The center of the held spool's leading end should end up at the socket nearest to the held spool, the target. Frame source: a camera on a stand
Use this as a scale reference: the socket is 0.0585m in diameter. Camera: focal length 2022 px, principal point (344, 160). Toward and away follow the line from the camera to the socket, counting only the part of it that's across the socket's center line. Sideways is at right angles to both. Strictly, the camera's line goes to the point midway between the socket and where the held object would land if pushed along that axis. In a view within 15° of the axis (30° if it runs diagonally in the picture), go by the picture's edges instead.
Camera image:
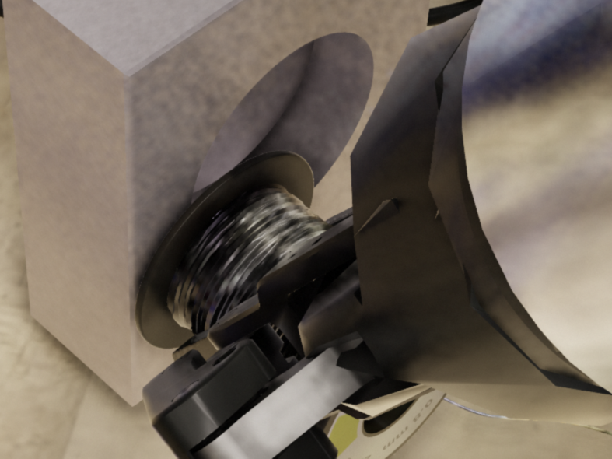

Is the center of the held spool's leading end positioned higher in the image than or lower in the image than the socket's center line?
lower
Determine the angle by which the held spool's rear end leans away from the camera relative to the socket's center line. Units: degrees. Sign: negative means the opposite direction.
0
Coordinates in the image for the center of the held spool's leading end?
(223, 248)
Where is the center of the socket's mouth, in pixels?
(284, 140)
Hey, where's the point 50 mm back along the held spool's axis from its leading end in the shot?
(381, 380)
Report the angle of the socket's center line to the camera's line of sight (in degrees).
64 degrees
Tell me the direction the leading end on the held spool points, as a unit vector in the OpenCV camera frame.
[-0.71, -0.56, 0.41]
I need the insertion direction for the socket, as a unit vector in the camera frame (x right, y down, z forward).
[-0.72, -0.56, 0.41]
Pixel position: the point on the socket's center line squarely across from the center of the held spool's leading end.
(289, 144)
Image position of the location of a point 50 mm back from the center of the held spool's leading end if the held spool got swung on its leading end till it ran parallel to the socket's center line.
(381, 380)
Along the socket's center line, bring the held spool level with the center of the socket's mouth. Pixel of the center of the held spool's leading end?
(219, 245)
